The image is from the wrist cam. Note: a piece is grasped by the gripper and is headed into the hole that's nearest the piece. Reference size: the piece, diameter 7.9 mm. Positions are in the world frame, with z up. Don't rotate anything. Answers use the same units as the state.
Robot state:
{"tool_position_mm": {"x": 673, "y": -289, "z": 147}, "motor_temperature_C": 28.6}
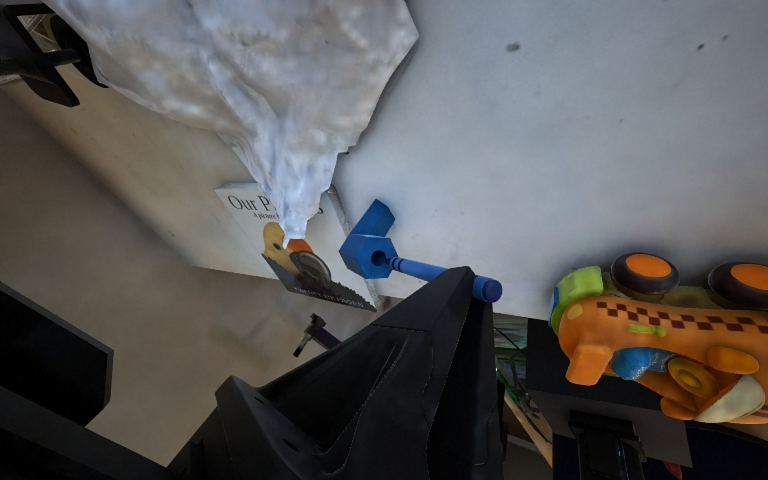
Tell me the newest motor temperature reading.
28.6 C
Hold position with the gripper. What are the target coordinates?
{"x": 673, "y": -289, "z": 147}
